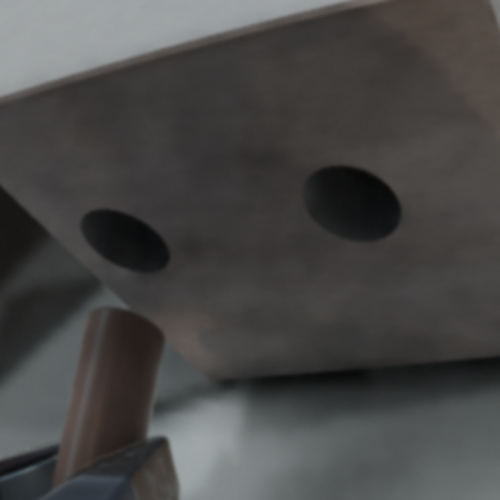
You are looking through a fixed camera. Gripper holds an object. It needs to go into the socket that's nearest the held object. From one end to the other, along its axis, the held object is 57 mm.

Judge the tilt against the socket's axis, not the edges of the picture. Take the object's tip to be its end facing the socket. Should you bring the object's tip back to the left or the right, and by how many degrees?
The right, 2°
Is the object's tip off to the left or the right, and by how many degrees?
The left, 2°
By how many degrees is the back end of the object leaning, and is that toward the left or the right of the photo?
2°, toward the right.
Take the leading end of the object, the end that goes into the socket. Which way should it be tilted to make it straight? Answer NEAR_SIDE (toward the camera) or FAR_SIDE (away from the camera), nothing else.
FAR_SIDE
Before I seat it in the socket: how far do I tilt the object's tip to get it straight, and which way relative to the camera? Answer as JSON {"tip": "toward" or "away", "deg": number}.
{"tip": "away", "deg": 4}
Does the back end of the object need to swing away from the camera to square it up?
No
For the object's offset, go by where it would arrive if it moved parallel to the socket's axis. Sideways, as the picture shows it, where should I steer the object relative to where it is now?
Further left
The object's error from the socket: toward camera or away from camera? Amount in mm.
Away from camera, 10.1 mm.
